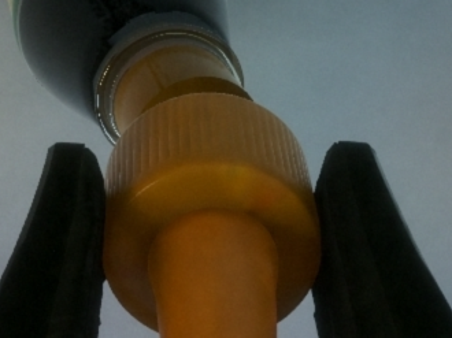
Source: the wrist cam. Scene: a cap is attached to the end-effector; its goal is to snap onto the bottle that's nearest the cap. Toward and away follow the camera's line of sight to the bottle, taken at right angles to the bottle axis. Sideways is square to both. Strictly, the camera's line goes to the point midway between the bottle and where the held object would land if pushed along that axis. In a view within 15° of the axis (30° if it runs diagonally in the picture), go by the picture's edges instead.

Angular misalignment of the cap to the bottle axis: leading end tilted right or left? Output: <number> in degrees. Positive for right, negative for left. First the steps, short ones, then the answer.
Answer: Leading end at [206, 182]
30 mm back along its center line: [216, 310]
If it were straight, that would be at [278, 307]
The difference has a component of 54.5 px left
At about 8.28 px/mm, that's 54.5 / 8.28 = 6.6 mm
Its back end leans asin(6.6 / 30) = 13° that way, so its leading end points right
So: 13

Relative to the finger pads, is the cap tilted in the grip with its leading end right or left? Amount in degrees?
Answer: 0°

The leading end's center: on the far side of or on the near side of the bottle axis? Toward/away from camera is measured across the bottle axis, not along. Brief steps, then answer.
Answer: Leading end at [206, 182], bottle at [197, 138]
Gap along the axis ≈ 22.4 mm
Pushed straight on, it lands at [170, 119]
Its miss has a component of 30.3 px to the near side
Scale that way ≈ 4.66 px/mm
Offset = 30.3 / 4.66 = 6.5 mm
So: near side

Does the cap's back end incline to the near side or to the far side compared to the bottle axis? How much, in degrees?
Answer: near side, 7°

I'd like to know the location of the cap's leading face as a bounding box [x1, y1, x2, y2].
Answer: [105, 90, 307, 265]

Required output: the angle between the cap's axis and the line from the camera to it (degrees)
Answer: 31°

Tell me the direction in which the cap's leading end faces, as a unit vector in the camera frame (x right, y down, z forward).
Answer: [-0.04, -0.39, 0.92]

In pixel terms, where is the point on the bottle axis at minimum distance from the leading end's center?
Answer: [236, 203]
